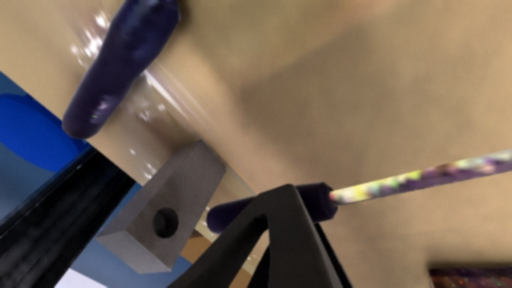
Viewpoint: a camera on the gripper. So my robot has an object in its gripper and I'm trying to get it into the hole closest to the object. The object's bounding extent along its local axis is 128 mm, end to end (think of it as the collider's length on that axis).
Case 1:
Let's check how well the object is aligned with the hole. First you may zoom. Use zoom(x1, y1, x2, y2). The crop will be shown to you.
zoom(120, 158, 250, 288)
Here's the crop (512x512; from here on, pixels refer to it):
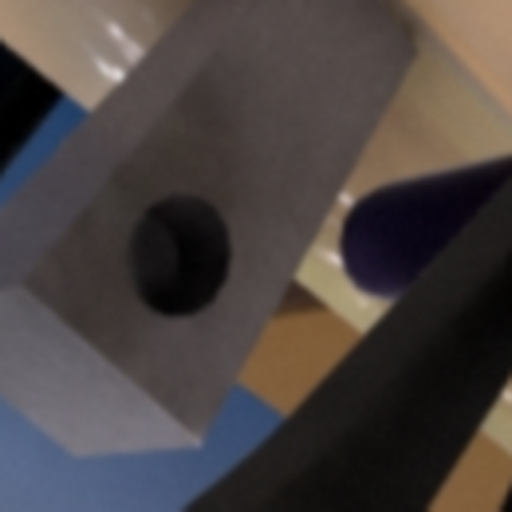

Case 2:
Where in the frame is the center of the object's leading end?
(373, 245)

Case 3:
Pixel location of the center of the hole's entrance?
(182, 253)

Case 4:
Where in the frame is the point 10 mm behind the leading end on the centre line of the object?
(434, 233)

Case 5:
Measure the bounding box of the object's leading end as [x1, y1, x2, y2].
[332, 193, 411, 300]

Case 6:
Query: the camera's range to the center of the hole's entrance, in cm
13.1 cm

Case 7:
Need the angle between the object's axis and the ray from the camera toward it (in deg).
42

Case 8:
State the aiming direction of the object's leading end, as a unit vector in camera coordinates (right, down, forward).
[-0.77, 0.32, 0.55]

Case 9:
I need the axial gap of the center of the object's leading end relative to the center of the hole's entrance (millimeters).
31

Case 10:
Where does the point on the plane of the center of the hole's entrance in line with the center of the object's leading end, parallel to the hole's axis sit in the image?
(204, 282)

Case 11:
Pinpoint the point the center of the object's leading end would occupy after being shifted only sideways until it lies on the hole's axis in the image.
(350, 212)

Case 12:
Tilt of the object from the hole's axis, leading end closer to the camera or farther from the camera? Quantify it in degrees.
5° farther

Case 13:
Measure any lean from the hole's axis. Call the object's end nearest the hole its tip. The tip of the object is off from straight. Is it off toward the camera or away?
away

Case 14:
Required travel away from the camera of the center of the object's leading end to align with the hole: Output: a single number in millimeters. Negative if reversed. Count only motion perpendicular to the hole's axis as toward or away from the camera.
-3

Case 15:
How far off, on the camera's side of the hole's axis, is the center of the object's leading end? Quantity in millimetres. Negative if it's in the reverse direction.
-3
